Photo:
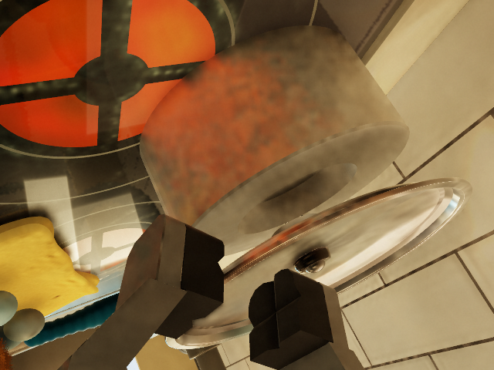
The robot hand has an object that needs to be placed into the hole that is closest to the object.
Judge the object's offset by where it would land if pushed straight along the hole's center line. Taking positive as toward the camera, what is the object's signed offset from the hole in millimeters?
-2.3 mm
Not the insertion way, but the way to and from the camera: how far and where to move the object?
2.3 mm closer to the camera
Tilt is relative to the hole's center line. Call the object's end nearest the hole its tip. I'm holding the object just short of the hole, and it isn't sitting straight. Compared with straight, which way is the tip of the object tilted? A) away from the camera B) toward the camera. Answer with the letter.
A
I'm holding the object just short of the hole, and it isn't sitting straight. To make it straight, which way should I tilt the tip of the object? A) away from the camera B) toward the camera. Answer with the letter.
B
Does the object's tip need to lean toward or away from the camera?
It needs to lean toward the camera.
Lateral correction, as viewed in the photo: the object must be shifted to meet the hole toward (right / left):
Right
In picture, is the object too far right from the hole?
No
